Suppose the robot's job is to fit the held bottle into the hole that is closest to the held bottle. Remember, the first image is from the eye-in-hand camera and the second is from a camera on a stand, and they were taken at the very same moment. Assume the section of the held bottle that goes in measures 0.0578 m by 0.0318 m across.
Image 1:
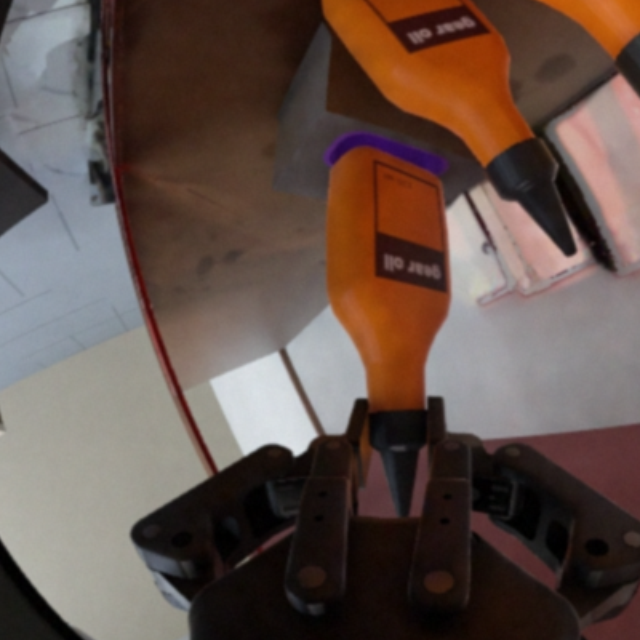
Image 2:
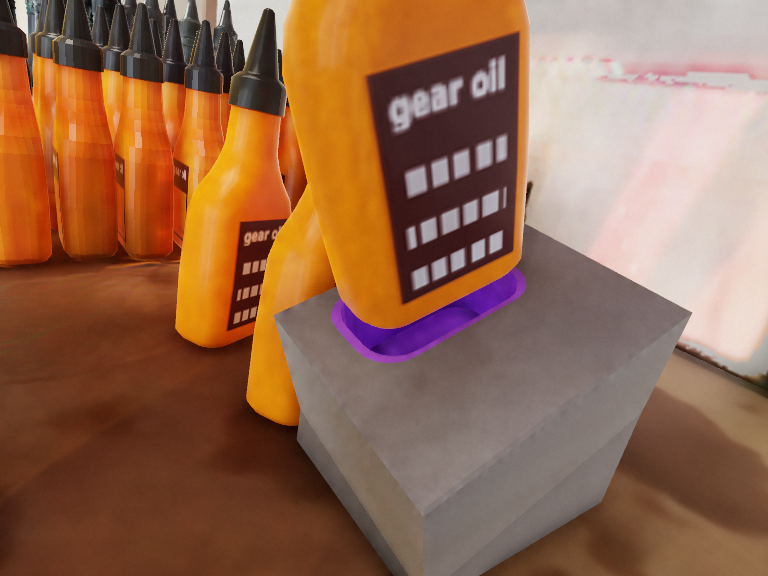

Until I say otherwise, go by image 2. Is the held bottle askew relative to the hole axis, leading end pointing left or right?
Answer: right
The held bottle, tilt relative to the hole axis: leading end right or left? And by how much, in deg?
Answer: 5° right
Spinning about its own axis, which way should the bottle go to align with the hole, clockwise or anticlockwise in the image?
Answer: It should go anticlockwise.
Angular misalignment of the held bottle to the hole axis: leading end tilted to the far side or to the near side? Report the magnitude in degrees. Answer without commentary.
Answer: 1° to the near side
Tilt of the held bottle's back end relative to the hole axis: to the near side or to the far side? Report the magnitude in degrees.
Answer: 1° to the far side
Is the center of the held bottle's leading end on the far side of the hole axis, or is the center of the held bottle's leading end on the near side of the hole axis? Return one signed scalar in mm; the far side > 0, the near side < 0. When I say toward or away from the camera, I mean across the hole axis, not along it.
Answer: -0.4
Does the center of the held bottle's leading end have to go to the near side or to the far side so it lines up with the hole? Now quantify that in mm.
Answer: 0.4 mm to the far side
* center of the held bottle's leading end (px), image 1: (387, 173)
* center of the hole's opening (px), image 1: (387, 161)
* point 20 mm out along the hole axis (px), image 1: (389, 195)
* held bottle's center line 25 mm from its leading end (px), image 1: (388, 214)
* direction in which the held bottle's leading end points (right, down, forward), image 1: [-0.06, -0.98, 0.21]
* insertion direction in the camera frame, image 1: [-0.06, -0.99, 0.12]
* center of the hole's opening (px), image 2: (431, 295)
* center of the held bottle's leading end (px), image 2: (431, 279)
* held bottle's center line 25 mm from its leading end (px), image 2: (424, 208)
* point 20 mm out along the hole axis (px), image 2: (431, 243)
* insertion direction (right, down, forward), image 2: [0.05, 0.77, 0.64]
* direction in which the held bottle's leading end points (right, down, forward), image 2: [0.14, 0.78, 0.60]
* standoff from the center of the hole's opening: 6.8 mm
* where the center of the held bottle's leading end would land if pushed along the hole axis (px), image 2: (431, 296)
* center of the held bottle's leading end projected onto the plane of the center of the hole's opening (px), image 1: (387, 162)
